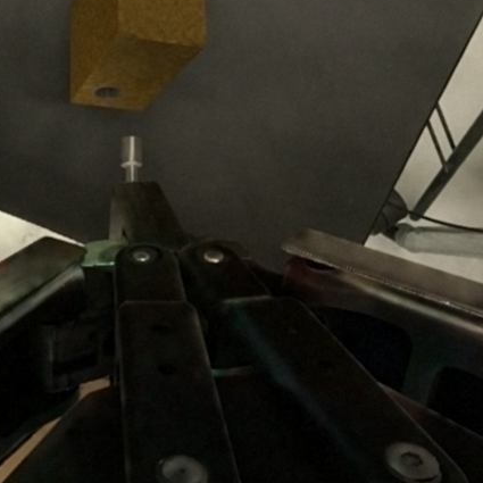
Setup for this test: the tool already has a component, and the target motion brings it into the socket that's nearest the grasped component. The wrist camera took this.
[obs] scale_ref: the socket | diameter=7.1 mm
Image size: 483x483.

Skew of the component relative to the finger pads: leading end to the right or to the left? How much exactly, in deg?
Right, 3°

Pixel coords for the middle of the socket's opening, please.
(107, 92)

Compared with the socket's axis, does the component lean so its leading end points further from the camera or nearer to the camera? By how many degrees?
0°

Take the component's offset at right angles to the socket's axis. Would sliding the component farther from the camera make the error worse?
Yes

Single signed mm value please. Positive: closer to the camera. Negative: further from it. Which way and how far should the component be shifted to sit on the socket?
2.3

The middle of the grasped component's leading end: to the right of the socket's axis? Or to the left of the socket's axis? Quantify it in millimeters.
Right, 6.1 mm

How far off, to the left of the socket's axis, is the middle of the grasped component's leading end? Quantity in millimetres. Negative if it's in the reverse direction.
-6.1

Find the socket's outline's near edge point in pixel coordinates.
(107, 87)

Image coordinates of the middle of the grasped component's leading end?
(130, 139)

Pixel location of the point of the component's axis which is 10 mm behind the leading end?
(131, 175)

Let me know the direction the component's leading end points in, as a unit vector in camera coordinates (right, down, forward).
[0.00, -0.97, 0.22]

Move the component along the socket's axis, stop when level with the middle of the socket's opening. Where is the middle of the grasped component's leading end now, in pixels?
(130, 95)

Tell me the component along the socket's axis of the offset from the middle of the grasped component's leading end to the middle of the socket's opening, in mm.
12.5 mm

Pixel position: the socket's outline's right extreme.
(121, 92)
